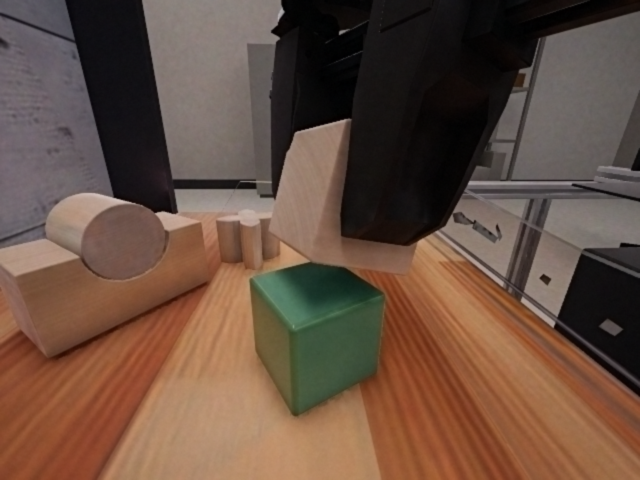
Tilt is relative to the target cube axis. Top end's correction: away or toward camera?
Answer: toward
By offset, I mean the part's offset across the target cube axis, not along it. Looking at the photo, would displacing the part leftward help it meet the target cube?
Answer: Yes
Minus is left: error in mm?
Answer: 4.9 mm
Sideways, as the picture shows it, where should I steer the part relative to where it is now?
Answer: Further left
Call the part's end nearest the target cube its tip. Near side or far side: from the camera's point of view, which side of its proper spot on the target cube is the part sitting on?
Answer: Far side
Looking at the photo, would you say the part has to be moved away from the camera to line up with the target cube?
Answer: No
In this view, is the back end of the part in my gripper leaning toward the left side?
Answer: No
